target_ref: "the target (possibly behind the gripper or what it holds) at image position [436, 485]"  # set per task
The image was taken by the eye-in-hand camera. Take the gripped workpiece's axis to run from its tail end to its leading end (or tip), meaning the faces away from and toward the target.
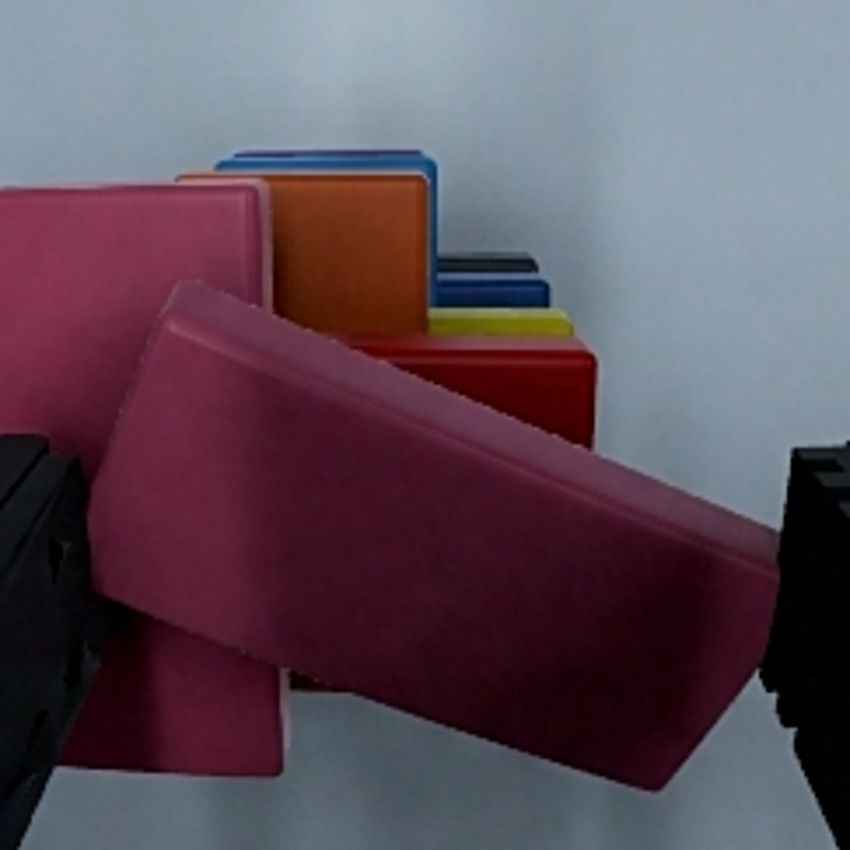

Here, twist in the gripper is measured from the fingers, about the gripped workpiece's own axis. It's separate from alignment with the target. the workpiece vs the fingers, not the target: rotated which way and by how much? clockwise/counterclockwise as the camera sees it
clockwise, 25°
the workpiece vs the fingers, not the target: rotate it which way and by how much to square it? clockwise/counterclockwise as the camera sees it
counterclockwise, 25°
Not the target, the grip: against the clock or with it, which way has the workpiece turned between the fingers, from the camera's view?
with
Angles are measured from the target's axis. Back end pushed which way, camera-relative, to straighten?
Toward the camera.
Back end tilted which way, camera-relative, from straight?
Away from the camera.
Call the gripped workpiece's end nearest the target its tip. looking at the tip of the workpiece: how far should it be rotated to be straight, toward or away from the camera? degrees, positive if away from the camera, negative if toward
+11°
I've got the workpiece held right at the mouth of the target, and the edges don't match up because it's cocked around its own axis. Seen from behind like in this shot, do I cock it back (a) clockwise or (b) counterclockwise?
b
